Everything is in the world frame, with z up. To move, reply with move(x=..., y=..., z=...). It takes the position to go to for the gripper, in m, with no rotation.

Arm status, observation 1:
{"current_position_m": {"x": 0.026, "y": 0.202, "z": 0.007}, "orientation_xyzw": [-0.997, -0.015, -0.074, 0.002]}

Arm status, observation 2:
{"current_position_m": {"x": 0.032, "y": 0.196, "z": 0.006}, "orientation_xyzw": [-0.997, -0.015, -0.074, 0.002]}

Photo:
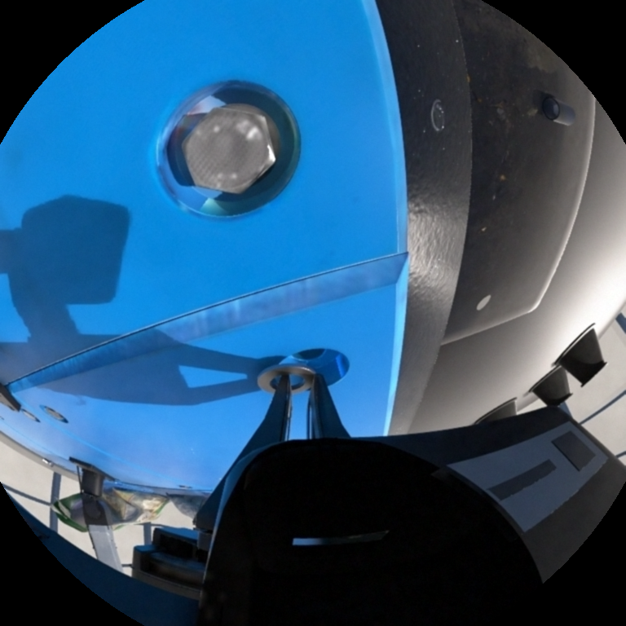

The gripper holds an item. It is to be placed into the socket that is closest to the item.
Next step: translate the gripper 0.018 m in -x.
move(x=0.014, y=0.196, z=0.006)
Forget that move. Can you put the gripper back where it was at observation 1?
move(x=0.026, y=0.202, z=0.007)
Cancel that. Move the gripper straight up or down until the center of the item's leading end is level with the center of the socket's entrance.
move(x=0.032, y=0.196, z=0.002)
